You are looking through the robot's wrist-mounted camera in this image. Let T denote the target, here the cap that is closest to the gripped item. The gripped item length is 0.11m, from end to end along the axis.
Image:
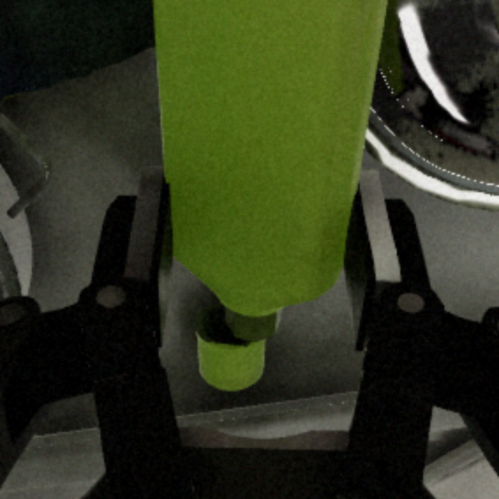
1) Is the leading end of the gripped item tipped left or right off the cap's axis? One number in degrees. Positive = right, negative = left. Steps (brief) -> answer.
Leading end at [253, 319]
50 mm back along its center line: [259, 182]
If it were straight, that would be at [255, 156]
The difference has a component of 3.0 px right
At about 4.45 px/mm, that's 3.0 / 4.45 = 0.7 mm
Its back end leans asin(0.7 / 50) = 1° that way, so its leading end points left
Final answer: -1
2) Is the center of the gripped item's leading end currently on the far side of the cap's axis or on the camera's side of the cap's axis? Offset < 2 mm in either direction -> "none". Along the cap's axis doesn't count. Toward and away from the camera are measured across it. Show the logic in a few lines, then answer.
Leading end at [253, 319], cap at [231, 323]
Gap along the axis ≈ 4.3 mm
Pushed straight in, it lands at [252, 332]
Its miss has a component of 8.0 px towards the camera
Scale that way ≈ 2.52 px/mm
Offset = 8.0 / 2.52 = 3.2 mm
Final answer: camera's side
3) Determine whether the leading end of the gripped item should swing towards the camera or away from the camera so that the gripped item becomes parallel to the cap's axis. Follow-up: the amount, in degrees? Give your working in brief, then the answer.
If it were straight, the gripped item would be seen about 48° from end-on
It's seen about 37° from end-on
Its back end leans 48 - 37 = 11° towards the camera, so its leading end points away from the camera
Final answer: 11° towards
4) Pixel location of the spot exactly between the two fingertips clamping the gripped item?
[258, 189]
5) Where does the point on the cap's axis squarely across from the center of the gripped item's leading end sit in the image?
[231, 311]
